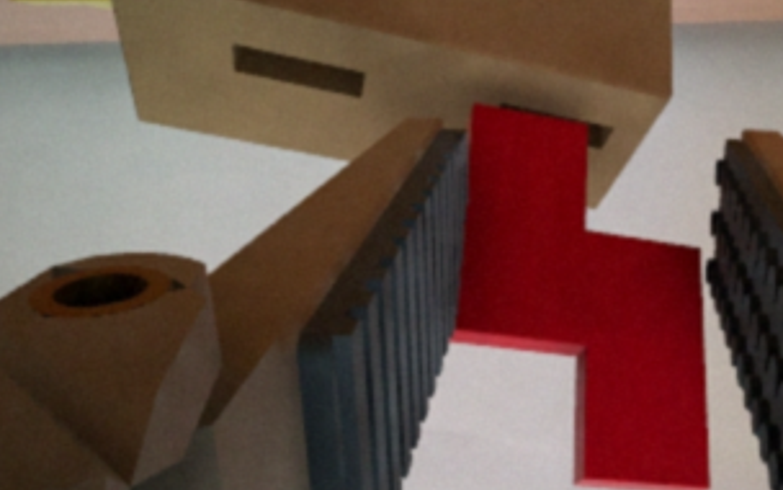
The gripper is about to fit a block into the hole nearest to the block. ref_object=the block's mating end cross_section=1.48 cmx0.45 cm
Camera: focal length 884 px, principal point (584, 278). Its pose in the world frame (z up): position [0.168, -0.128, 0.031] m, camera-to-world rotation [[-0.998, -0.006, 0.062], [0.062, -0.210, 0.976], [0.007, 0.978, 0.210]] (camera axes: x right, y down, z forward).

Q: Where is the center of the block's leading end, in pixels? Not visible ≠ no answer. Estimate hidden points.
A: (527, 122)

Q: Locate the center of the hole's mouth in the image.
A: (553, 126)

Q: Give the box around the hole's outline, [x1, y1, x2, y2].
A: [491, 102, 614, 149]

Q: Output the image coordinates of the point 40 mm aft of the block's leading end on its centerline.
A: (511, 433)

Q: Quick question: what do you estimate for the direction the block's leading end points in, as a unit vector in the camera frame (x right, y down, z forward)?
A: [0.02, -0.91, 0.41]

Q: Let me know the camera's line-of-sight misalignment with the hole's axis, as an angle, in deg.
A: 54.6°

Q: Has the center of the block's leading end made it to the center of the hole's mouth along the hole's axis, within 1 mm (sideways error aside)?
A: No

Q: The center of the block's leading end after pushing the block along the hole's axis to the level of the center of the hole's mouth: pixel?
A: (529, 98)

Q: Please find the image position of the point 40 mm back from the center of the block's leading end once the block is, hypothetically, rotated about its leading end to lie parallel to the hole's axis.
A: (505, 429)

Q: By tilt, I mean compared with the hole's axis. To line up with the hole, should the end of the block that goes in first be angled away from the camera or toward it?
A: away

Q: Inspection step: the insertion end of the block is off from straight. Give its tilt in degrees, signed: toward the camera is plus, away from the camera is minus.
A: 1.8°

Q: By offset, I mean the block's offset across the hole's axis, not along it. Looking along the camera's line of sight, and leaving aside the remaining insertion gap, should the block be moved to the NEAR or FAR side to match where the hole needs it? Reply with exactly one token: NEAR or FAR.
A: FAR

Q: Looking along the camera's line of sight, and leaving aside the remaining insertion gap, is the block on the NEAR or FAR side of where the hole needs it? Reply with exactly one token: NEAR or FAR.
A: NEAR

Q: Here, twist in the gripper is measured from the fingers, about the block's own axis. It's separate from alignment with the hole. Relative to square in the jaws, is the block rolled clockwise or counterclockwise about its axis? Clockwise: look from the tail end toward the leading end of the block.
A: Clockwise

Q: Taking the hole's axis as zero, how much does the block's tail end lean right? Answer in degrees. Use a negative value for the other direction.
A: 1.0

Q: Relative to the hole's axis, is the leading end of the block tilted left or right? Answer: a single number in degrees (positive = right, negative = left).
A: -1.0

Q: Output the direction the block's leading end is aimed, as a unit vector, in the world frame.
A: [0.01, 0.59, -0.81]

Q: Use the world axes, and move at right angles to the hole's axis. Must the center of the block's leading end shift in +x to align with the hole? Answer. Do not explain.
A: No

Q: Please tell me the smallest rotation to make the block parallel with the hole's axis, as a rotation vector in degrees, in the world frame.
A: [2, 1, 0]
